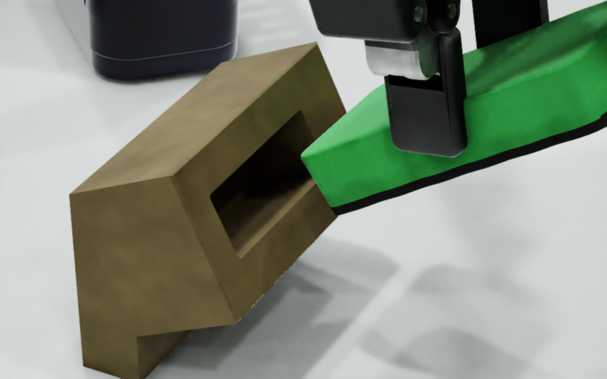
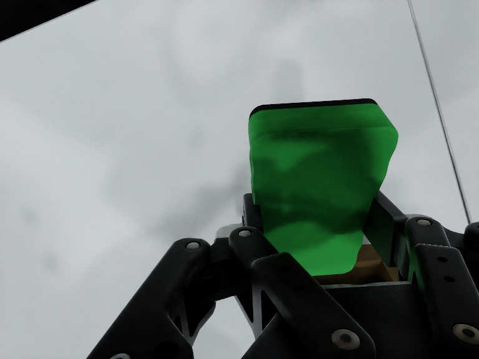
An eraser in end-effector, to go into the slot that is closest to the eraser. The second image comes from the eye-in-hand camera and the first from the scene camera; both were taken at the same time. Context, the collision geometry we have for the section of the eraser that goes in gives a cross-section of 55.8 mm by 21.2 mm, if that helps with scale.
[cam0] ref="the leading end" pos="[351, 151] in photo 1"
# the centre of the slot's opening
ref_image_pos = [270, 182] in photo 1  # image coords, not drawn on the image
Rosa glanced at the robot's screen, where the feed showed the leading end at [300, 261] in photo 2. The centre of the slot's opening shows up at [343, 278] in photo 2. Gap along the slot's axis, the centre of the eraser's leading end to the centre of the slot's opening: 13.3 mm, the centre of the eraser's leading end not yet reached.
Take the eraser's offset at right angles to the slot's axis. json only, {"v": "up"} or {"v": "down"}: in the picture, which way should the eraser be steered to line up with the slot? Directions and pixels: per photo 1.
{"v": "down"}
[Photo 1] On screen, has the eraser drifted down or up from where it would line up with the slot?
Up
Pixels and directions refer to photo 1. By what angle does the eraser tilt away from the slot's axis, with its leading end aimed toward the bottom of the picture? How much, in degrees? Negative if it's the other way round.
7
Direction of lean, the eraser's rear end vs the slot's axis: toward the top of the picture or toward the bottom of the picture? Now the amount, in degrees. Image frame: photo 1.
Up, 7°
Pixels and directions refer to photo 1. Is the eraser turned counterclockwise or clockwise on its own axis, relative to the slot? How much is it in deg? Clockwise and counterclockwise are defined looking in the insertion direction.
Clockwise, 2°
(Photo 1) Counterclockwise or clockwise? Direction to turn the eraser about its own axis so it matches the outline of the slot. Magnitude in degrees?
Counterclockwise, 2°
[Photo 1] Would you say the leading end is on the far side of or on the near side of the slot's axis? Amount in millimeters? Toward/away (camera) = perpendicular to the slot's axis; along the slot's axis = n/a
Far side, 25.5 mm
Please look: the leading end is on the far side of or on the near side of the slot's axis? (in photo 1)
Far side
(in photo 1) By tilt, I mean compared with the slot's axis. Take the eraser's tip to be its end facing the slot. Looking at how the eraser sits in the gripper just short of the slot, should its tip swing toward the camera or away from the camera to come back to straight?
Its tip should swing 3° toward the camera.
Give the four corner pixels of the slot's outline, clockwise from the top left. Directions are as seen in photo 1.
[209, 195], [301, 108], [327, 171], [238, 261]
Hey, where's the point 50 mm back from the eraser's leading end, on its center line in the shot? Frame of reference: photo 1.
[481, 106]
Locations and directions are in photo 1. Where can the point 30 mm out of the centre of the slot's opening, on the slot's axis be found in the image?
[352, 168]
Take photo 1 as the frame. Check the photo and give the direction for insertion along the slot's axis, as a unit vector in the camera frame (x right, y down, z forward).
[-0.80, 0.14, 0.59]
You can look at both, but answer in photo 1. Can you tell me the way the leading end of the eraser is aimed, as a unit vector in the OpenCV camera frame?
[-0.74, 0.25, 0.63]
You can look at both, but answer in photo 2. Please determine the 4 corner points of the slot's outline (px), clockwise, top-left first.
[293, 268], [382, 259], [397, 288], [301, 298]
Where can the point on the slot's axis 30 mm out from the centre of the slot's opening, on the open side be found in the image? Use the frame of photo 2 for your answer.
[349, 243]
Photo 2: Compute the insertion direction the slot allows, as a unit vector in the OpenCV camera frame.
[0.07, 0.80, 0.59]
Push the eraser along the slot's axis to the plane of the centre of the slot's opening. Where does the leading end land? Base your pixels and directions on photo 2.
[300, 275]
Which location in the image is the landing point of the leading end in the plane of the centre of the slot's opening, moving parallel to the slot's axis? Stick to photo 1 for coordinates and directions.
[316, 157]
